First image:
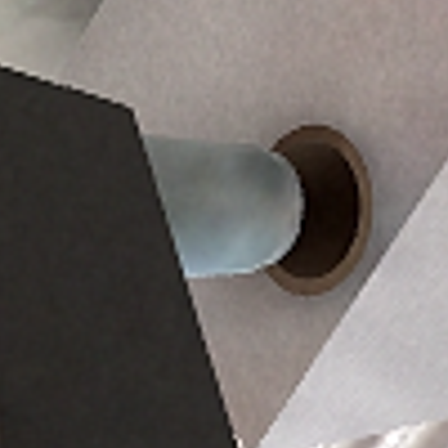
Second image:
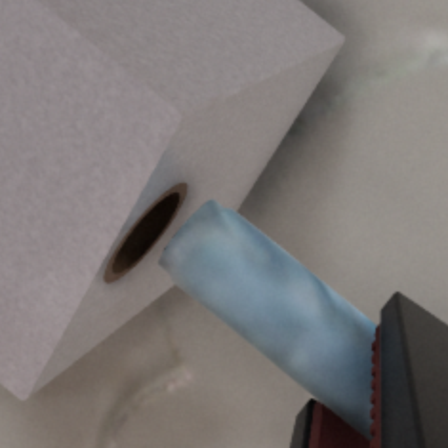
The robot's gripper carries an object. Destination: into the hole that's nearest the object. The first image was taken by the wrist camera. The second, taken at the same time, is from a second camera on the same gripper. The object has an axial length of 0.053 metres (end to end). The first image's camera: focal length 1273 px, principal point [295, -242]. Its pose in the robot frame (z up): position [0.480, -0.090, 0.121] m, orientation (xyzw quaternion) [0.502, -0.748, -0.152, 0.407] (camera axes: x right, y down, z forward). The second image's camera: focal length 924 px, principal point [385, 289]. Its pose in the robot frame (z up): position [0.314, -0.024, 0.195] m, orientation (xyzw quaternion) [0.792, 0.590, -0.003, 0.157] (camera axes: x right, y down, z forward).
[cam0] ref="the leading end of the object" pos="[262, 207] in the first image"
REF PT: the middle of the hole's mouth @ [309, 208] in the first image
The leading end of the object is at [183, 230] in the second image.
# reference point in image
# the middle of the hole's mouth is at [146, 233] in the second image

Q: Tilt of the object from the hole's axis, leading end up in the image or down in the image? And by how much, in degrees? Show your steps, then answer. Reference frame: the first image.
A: Leading end at [262, 207]
10 mm back along its center line: [209, 206]
If it were straight, that would be at [208, 207]
The difference has a component of 0.8 px up in the image
At about 8.72 px/mm, that's 0.8 / 8.72 = 0.1 mm
Its tail end leans asin(0.1 / 10) = 1° that way, so its leading end points down in the image
So: down, 1°
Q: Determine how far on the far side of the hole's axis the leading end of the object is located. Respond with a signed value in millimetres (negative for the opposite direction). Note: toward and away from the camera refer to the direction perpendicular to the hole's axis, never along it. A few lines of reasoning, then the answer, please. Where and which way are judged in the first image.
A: The first image: leading end at [262, 207], hole at [309, 208]
The second image: leading end at [183, 230], hole at [146, 233]
Let g be the gap along the axis, d the offset away from the first image's camera, and s the offset downward in the first image
s ≈ -0.2 mm
In the first image it looks 5.9 mm out along the axis: 0.63 g + 0.78 d = 5.9
In the second image it looks 4.2 mm out along the axis: 0.97 g + 0.05 d - 0.22 s = 4.2
Solving: g = 4.1 mm, d = 4.3 mm
So: 4.3
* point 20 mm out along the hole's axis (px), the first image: [200, 208]
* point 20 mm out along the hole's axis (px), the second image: [243, 310]
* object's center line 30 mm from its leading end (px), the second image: [326, 345]
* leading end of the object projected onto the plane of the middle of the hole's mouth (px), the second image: [164, 214]
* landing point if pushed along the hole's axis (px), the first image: [283, 207]
